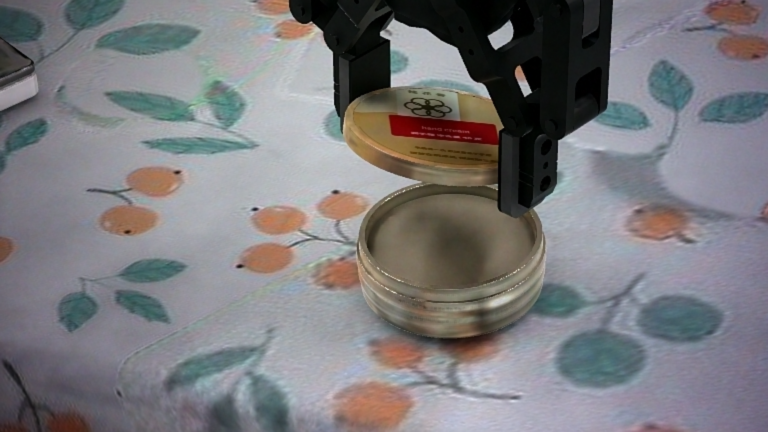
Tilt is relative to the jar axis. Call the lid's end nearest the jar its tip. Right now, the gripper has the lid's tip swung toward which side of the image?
Left

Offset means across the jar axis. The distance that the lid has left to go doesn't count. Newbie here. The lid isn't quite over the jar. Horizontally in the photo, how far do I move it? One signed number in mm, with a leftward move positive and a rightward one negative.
-3 mm

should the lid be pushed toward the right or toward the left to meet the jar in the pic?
toward the right

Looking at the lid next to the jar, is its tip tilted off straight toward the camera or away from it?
Its tip is tilted off toward the camera.

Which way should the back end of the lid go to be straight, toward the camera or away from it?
Toward the camera, by 10.6°.

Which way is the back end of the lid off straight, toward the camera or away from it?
Away from the camera, by 10.6°.
